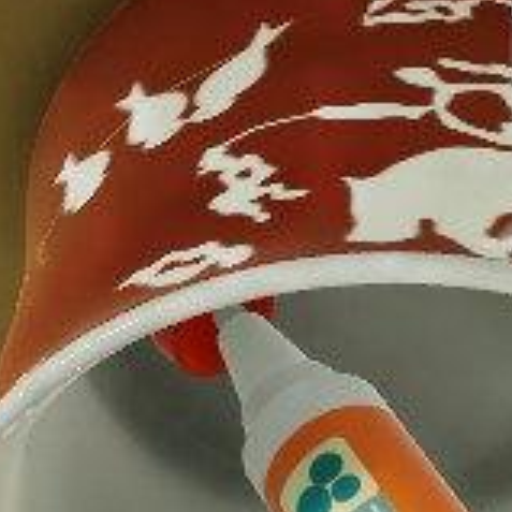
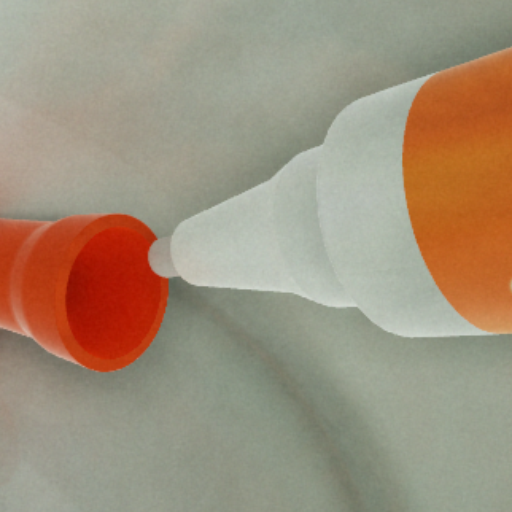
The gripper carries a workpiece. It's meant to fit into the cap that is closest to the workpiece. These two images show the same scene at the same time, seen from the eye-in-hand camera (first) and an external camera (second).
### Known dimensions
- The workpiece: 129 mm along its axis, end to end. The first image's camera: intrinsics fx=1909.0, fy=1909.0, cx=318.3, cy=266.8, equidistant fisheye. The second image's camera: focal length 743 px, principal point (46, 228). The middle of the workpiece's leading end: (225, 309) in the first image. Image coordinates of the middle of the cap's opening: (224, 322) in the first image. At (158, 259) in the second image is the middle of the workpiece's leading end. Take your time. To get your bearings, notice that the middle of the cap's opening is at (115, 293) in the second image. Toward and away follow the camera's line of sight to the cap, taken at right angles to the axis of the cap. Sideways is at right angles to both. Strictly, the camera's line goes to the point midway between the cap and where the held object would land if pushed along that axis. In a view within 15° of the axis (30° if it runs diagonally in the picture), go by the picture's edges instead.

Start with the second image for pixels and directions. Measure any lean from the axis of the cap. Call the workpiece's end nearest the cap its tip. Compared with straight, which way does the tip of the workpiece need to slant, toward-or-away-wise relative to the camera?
Toward the camera

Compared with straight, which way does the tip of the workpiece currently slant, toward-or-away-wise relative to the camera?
Away from the camera

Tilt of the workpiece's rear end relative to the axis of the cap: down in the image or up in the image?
up

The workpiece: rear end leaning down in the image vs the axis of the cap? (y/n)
no

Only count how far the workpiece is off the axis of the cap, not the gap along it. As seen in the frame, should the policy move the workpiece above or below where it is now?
Below
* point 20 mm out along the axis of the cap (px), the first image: (332, 405)
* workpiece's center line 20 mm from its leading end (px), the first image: (295, 410)
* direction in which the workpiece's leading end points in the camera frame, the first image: [-0.42, -0.53, 0.74]
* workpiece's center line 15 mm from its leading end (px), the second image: (283, 235)
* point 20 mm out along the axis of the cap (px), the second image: (303, 329)
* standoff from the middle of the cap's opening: 2.6 mm
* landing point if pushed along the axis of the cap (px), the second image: (138, 256)
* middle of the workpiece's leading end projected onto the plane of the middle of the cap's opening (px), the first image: (212, 299)
